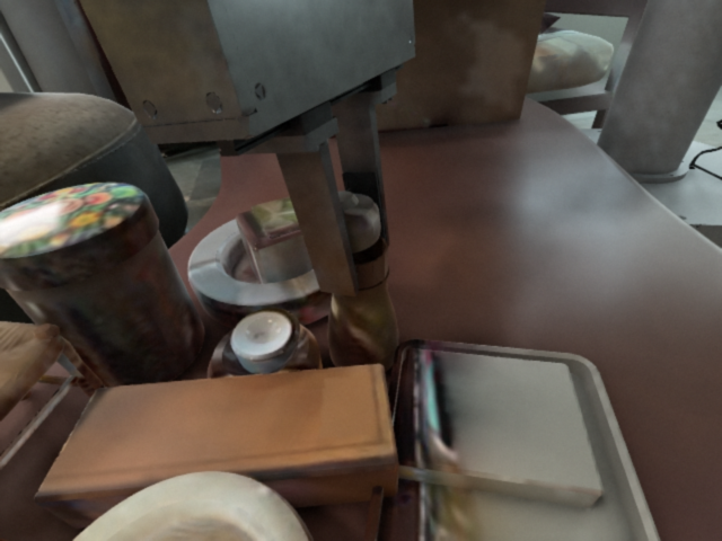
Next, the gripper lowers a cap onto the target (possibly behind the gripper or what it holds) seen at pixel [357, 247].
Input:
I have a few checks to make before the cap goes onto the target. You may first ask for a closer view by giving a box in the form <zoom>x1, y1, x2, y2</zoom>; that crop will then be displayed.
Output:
<zoom>270, 140, 430, 300</zoom>
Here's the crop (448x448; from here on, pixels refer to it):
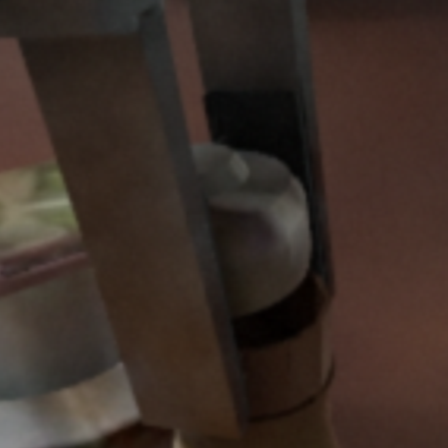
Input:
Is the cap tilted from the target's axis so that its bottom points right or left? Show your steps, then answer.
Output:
Bottom at (214, 271)
20 mm back along its center line: (200, 187)
If it were straight, that would be at (207, 189)
The difference has a component of 7.4 px left
At about 4.91 px/mm, that's 7.4 / 4.91 = 1.5 mm
Its rear end leans asin(1.5 / 20) = 4° that way, so its bottom points right
So: Right
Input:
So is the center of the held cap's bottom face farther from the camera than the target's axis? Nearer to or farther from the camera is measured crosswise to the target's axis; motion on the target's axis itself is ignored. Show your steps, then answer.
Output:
Bottom at (214, 271), target at (245, 300)
Gap along the axis ≈ 4.3 mm
Pushed straight on, it lands at (216, 288)
Its miss has a component of 14.6 px farther from the camera
Scale that way ≈ 2.6 px/mm
Offset = 14.6 / 2.6 = 5.6 mm
So: Yes
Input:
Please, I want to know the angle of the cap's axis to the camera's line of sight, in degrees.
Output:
61°
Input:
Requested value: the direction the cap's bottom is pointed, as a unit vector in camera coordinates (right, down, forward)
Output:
[0.13, 0.81, 0.57]
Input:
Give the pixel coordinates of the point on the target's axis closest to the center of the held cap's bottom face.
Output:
(244, 284)
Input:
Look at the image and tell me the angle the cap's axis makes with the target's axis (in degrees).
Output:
6°
